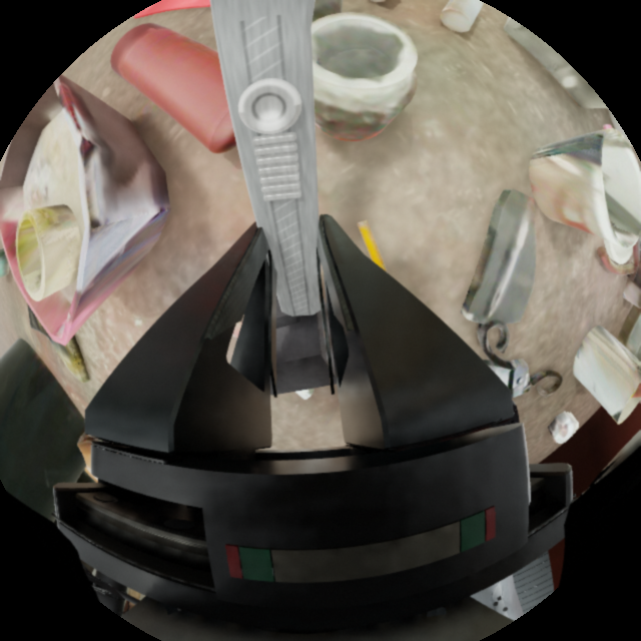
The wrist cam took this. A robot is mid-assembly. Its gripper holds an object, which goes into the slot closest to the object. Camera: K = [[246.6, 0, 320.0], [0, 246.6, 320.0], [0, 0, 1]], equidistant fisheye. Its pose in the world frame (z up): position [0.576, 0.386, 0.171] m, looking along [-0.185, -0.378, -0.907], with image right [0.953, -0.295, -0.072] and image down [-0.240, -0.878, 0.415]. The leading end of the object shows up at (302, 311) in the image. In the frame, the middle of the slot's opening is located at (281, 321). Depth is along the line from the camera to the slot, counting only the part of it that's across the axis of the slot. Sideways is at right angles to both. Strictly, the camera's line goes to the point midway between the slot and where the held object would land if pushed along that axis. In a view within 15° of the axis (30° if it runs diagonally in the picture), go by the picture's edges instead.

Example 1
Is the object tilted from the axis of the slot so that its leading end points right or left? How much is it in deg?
10° left
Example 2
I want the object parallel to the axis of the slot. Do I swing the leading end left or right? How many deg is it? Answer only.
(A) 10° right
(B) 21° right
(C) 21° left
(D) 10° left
A
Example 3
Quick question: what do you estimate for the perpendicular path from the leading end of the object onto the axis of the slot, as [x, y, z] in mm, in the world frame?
[-13.6, -0.3, 0.5]
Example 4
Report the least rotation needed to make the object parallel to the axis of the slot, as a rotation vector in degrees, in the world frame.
[-8, -7, 13]
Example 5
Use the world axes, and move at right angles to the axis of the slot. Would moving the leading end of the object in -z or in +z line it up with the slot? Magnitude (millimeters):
0.5 mm +z
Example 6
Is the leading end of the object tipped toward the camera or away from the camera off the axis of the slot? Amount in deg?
14° away
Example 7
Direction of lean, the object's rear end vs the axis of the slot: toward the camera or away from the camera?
Toward
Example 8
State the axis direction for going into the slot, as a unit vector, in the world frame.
[0.00, -0.87, -0.49]
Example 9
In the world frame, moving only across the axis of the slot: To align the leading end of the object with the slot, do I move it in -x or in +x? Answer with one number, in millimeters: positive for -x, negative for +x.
13.6
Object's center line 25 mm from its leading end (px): (297, 282)
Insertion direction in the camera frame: [0.29, 0.56, 0.77]
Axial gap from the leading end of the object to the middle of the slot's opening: 3.3 mm
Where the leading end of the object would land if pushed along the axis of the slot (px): (304, 314)
